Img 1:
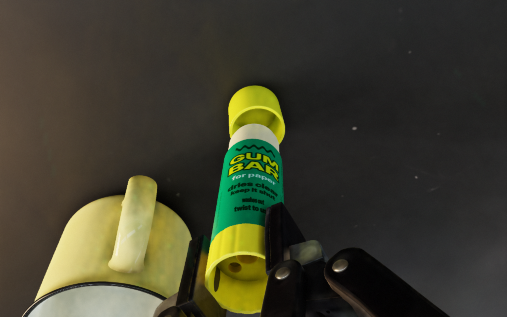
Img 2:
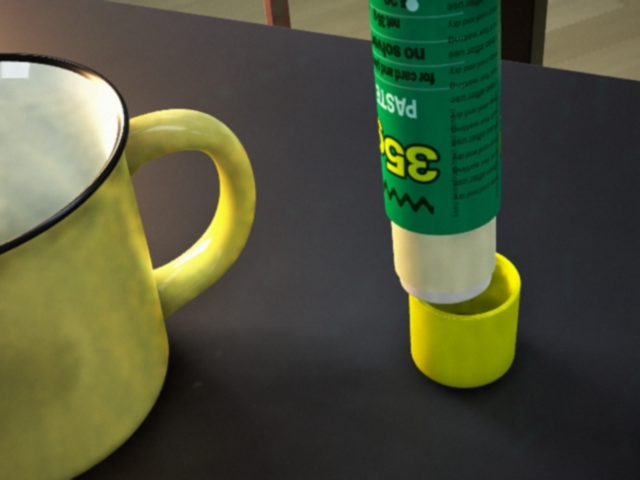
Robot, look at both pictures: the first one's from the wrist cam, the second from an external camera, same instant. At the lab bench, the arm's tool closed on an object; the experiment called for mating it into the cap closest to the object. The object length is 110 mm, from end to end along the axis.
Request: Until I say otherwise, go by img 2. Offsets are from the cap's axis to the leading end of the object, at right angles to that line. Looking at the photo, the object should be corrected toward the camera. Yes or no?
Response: No
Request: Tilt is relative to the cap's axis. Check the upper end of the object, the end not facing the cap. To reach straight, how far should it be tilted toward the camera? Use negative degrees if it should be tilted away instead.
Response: 6°
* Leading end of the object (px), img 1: [254, 143]
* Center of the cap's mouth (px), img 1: [257, 131]
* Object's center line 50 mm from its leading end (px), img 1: [251, 193]
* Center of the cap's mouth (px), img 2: [464, 280]
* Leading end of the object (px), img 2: [445, 277]
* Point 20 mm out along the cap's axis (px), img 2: [465, 224]
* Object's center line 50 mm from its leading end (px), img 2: [438, 111]
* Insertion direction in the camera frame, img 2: [0.08, 0.77, 0.63]
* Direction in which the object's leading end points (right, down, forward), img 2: [0.11, 0.83, 0.54]
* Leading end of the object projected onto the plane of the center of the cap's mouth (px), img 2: [445, 287]
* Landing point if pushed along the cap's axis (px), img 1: [253, 140]
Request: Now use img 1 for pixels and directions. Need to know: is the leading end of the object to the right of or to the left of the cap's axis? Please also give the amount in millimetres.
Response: Left, 2.6 mm
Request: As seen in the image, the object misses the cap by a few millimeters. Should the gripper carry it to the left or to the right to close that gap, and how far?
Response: To the right, 2.6 mm
